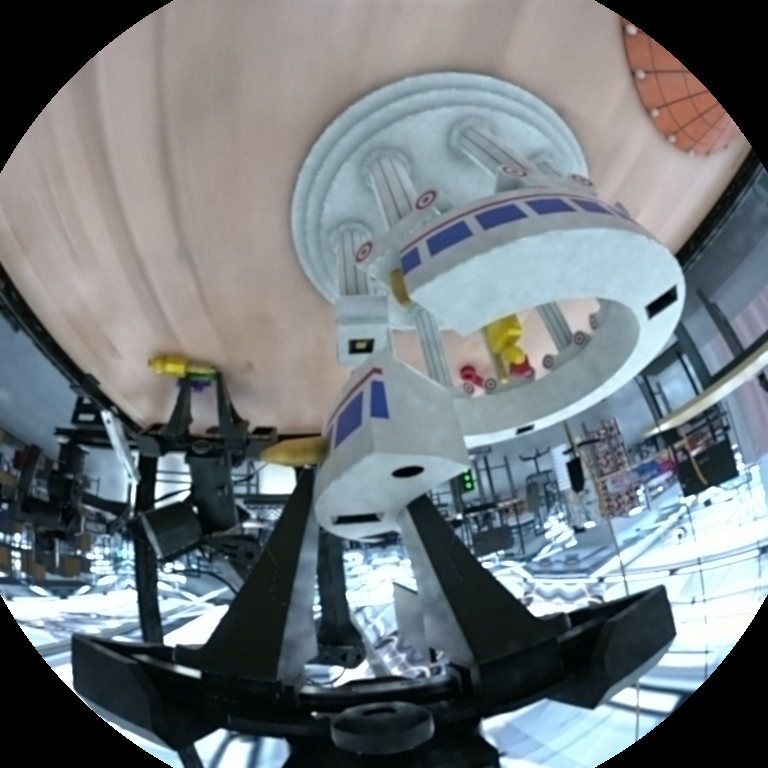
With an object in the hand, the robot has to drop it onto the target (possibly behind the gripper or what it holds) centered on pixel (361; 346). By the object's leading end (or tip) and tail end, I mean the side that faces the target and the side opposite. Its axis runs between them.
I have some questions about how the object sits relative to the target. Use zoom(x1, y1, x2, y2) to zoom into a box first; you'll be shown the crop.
zoom(200, 230, 550, 580)
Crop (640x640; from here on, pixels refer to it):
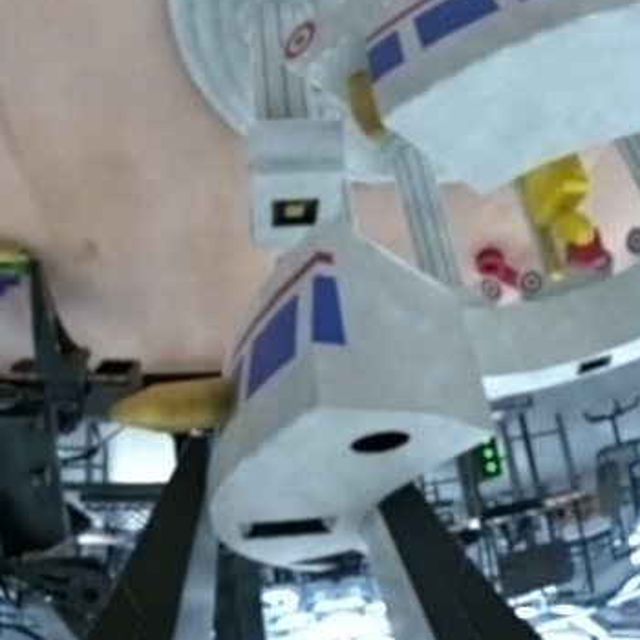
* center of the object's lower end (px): (315, 401)
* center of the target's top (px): (295, 213)
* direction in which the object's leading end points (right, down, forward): [-0.12, -0.78, 0.62]
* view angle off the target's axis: 53.7°
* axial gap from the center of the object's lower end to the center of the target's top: 48.6 mm
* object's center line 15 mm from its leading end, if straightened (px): (323, 469)
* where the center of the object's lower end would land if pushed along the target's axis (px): (294, 218)
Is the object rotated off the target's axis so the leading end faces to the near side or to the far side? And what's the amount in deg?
far side, 9.3°
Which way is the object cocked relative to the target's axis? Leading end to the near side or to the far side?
far side
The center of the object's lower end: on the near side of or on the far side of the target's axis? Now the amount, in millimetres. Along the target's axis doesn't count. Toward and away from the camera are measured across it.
far side, 1.9 mm
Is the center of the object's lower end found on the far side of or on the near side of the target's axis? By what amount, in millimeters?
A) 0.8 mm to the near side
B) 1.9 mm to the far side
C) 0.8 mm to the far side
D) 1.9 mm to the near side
B
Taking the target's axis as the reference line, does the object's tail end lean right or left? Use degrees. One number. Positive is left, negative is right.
+0.2
